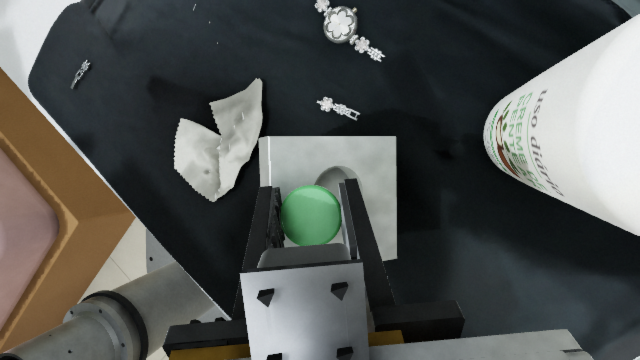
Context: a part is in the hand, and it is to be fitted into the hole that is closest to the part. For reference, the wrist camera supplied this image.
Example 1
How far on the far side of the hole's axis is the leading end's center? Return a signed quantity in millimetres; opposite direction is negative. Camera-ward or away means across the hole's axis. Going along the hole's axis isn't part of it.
-18

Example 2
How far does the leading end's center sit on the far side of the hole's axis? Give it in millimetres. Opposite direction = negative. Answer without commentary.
-18

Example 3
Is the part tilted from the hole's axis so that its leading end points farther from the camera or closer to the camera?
Farther

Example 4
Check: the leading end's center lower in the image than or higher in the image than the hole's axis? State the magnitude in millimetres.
15 mm lower

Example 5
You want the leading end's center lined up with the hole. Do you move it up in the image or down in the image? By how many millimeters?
15 mm up

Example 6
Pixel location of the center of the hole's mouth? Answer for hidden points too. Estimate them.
[338, 193]

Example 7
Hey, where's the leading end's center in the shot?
[312, 212]

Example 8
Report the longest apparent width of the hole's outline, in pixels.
56

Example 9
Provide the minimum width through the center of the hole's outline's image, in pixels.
50

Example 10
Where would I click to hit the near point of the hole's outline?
[313, 186]

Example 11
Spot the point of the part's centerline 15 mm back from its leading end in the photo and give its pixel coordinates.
[311, 214]

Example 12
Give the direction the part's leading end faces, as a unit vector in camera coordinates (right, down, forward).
[0.01, 0.02, 1.00]

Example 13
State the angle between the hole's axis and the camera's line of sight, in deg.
27

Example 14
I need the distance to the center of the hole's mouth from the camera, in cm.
21.5 cm

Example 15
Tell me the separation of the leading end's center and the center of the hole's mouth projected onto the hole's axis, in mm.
10

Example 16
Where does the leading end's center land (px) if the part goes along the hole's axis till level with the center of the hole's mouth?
[305, 210]
